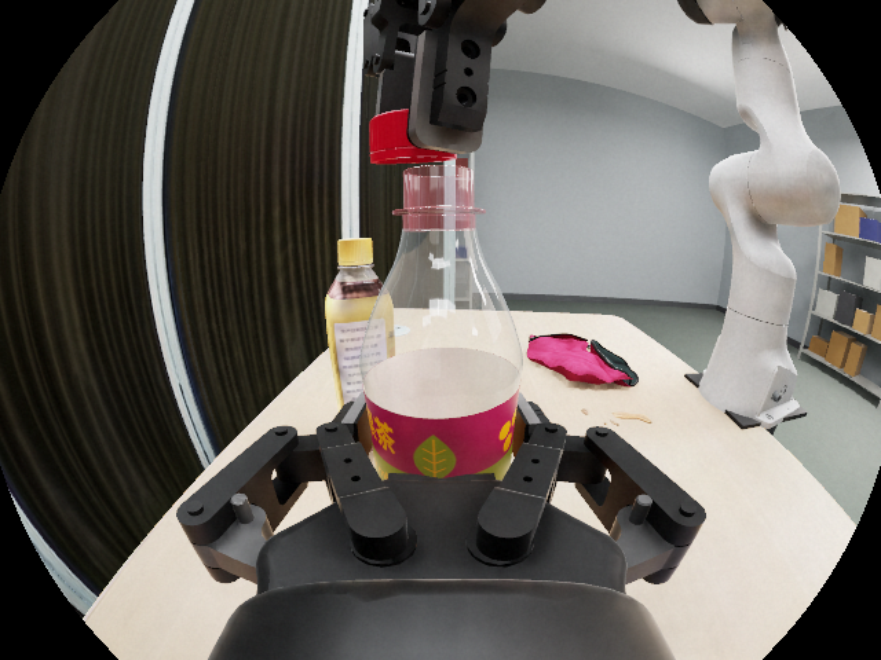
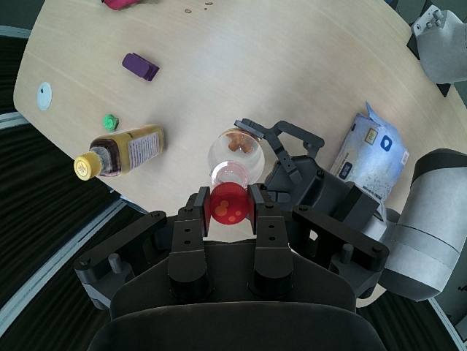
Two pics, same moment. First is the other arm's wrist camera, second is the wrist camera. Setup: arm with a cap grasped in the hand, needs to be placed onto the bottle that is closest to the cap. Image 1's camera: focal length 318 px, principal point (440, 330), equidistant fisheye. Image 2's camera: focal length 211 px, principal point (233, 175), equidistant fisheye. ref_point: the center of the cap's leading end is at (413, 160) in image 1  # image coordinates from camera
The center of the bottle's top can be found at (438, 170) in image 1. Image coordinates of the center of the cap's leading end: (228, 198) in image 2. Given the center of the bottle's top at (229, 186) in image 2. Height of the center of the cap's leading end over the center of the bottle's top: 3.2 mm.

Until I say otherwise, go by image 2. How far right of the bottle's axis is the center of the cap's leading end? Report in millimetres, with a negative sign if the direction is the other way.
2.0

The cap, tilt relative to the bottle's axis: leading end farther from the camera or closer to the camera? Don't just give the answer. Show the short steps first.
If it were straight, the cap would be seen about 26° from end-on
It's seen about 30° from end-on
Its back end leans 30 - 26 = 4° farther from the camera, so its leading end points closer to the camera
=> Closer

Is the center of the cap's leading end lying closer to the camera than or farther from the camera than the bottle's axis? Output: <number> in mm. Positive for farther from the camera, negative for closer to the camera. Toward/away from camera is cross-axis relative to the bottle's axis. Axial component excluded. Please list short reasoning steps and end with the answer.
Image 2: leading end at (228, 198), bottle at (229, 186)
Image 1: leading end at (413, 160), bottle at (438, 170)
Let g be the gap along the axis, d the offset away from image 2's camera, and s the offset to the right in image 2
s ≈ 2.0 mm
In image 2 it looks 9.7 mm out along the axis: 0.38 g + 0.93 d - 0.01 s = 9.7
In image 1 it looks 3.9 mm out along the axis: 0.98 g + 0.05 d + 0.17 s = 3.9
Solving: g = 3.2 mm, d = 9.2 mm
=> 9.2
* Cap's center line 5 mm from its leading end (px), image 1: (413, 146)
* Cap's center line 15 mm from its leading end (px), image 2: (229, 209)
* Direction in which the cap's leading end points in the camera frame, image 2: [-0.05, -0.40, 0.91]
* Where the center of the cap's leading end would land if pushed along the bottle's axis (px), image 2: (229, 197)
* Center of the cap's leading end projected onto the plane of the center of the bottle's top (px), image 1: (413, 169)

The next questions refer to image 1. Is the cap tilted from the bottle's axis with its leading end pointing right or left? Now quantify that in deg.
Right, 2 degrees
